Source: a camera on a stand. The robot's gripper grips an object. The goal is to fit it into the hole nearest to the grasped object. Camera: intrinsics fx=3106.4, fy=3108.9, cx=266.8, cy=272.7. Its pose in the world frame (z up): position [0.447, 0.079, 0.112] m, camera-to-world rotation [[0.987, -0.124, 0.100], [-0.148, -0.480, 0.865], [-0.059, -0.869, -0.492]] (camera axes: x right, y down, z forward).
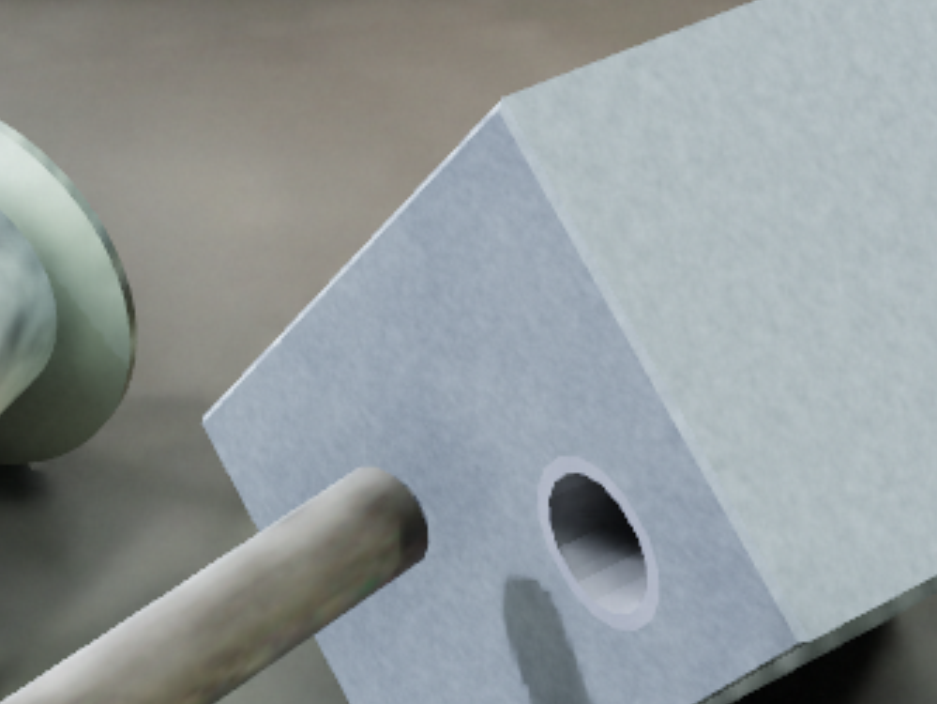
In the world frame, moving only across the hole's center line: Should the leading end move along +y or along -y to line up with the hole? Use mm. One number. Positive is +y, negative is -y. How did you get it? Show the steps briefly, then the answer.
Move toward the bottom of the picture ≈ 7.3 mm, along [0.29, -0.58, -0.76]
Move to the far side ≈ -8.6 mm, along [-0.34, 0.67, -0.66]
y: 7.3 × -0.58 + -8.6 × 0.67 = -10.0 mm
So: -10.0
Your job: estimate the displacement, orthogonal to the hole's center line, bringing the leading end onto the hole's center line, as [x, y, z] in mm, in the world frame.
[5.1, -10.1, 0.1]
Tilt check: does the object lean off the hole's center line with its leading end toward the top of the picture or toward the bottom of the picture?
Up
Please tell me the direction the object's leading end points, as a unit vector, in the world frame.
[0.79, 0.61, 0.04]
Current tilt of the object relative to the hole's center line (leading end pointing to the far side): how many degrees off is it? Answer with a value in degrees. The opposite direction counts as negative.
6
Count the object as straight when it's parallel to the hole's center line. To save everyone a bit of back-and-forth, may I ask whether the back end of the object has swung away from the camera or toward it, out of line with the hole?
Toward
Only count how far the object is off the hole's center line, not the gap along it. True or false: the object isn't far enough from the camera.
False
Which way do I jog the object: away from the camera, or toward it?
toward
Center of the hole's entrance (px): [597, 543]
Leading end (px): [395, 510]
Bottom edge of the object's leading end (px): [425, 558]
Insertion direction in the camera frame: [0.81, -0.33, 0.48]
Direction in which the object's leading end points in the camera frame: [0.69, -0.43, 0.58]
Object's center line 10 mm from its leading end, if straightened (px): [268, 568]
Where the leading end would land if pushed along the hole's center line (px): [484, 469]
